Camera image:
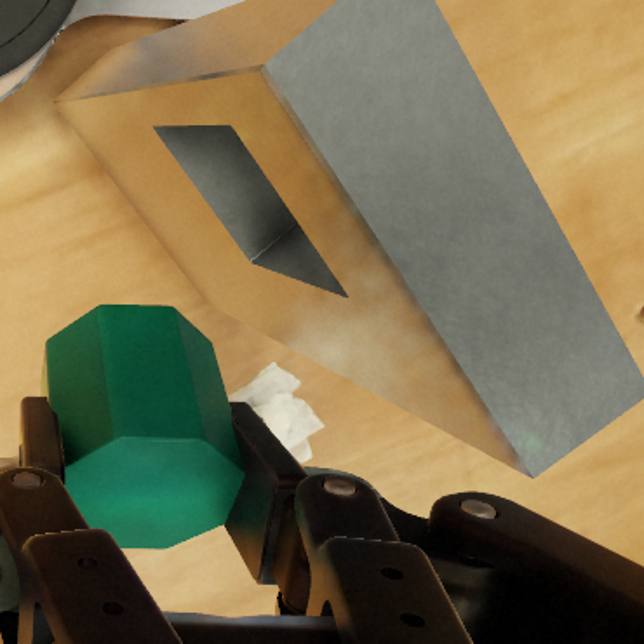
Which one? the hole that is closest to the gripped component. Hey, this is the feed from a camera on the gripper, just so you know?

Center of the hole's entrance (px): (242, 205)
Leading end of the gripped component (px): (209, 385)
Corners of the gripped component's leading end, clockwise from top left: (168, 300), (216, 345), (255, 481), (200, 436)
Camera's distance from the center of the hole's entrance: 17.2 cm
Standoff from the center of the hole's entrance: 29 mm
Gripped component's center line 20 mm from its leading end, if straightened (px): (131, 448)
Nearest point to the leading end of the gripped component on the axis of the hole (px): (130, 299)
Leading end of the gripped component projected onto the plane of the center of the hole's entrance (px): (328, 289)
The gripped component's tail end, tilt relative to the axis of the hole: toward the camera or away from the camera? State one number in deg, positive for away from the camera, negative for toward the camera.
24
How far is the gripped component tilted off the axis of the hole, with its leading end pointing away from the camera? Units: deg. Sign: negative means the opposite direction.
-24
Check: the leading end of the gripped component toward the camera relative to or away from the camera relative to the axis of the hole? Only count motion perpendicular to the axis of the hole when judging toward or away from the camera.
Toward
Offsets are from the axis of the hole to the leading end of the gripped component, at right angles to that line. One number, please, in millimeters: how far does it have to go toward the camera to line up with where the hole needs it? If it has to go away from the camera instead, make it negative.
-4 mm
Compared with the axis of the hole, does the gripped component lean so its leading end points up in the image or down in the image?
Down
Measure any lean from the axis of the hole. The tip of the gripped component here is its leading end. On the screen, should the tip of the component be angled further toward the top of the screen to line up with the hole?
Yes
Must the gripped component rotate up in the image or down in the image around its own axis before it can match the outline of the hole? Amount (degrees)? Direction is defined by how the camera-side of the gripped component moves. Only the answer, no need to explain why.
16° up
